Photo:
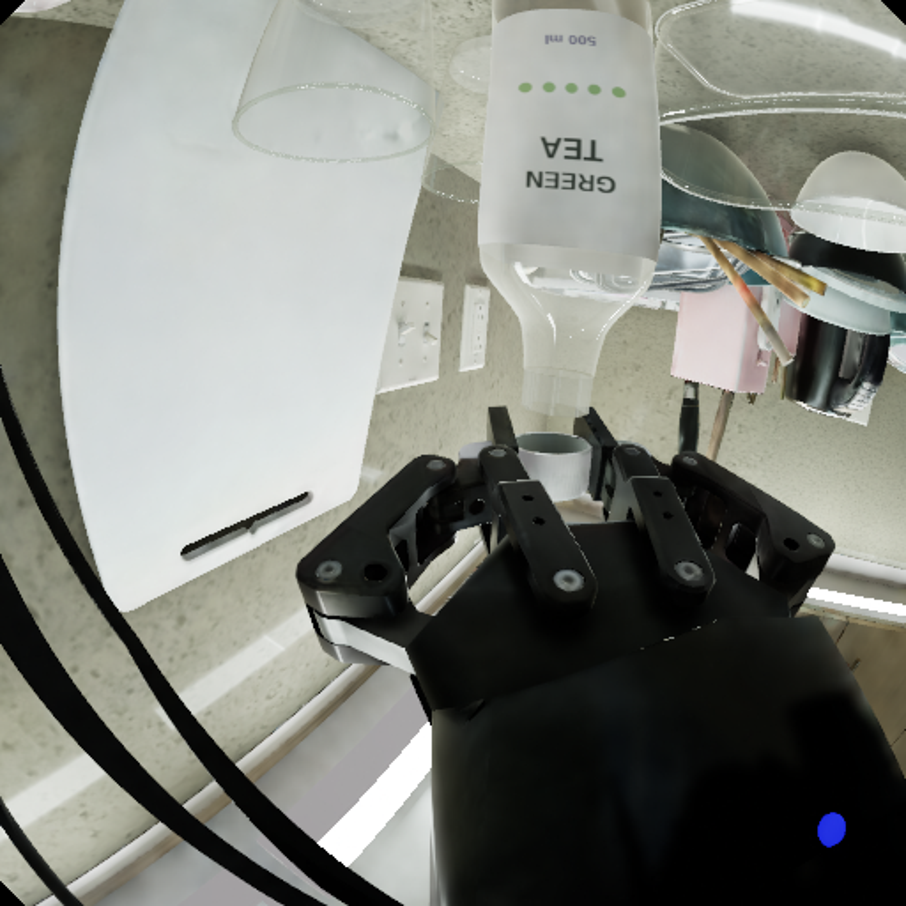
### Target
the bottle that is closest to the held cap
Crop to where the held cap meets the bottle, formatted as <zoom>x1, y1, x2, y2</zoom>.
<zoom>460, 360, 640, 540</zoom>
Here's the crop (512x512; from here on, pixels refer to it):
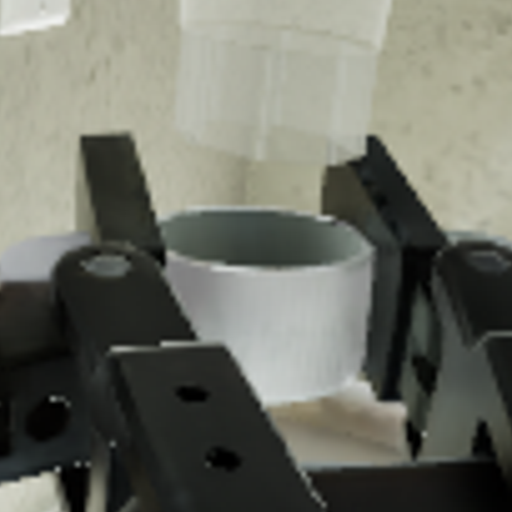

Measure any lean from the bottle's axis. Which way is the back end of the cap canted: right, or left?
It's canted right.

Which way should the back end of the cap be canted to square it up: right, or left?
It should be canted left.

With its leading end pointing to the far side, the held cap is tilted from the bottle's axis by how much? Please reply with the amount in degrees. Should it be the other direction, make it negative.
0

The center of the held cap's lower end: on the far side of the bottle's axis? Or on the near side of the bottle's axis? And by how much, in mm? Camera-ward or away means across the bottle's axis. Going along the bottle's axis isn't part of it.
Unclear from this view: somewhere between 9.0 mm to the near side and 5.0 mm to the far side. I'd look again from closer, or from another side.

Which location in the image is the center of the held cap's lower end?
[256, 236]

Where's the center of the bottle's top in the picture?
[267, 140]

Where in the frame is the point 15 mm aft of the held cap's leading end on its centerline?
[249, 347]

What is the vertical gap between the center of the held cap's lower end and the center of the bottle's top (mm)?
11.1 mm

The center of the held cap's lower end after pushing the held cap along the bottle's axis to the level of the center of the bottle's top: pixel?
[267, 151]

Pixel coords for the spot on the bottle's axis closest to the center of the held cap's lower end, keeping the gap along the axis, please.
[257, 222]
